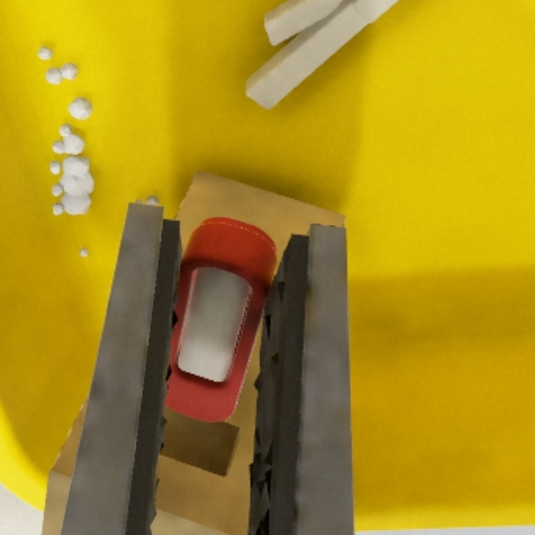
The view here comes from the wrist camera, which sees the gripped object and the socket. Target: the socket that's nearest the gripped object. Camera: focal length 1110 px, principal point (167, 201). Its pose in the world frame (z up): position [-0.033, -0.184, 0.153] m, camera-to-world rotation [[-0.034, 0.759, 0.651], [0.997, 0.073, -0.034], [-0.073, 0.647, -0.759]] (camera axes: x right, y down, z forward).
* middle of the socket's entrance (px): (190, 437)
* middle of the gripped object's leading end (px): (196, 398)
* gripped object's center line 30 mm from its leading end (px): (224, 281)
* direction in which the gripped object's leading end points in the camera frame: [-0.10, 0.64, 0.76]
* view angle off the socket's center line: 38°
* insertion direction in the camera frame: [-0.14, 0.75, 0.65]
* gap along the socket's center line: 12 mm
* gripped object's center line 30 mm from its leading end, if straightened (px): (231, 256)
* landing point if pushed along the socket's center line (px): (185, 445)
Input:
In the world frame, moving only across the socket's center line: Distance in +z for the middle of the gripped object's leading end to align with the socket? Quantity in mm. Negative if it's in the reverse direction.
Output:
-2
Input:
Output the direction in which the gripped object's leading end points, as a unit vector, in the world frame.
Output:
[0.99, -0.08, -0.15]
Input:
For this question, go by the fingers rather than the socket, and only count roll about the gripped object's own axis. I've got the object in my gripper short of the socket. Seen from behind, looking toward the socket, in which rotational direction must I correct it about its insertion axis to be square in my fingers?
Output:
Counter-clockwise
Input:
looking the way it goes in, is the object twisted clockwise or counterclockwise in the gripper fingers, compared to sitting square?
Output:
clockwise
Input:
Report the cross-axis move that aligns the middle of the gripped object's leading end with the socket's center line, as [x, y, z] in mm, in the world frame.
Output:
[0.1, 0.7, -1.7]
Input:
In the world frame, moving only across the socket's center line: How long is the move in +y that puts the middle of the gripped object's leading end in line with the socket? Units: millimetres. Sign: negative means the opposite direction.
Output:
+1
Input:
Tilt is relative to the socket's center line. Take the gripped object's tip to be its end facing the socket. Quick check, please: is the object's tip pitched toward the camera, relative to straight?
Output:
No
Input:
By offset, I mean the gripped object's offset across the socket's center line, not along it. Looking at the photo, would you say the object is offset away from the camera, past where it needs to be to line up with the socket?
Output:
No
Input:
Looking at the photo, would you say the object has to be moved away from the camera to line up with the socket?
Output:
Yes
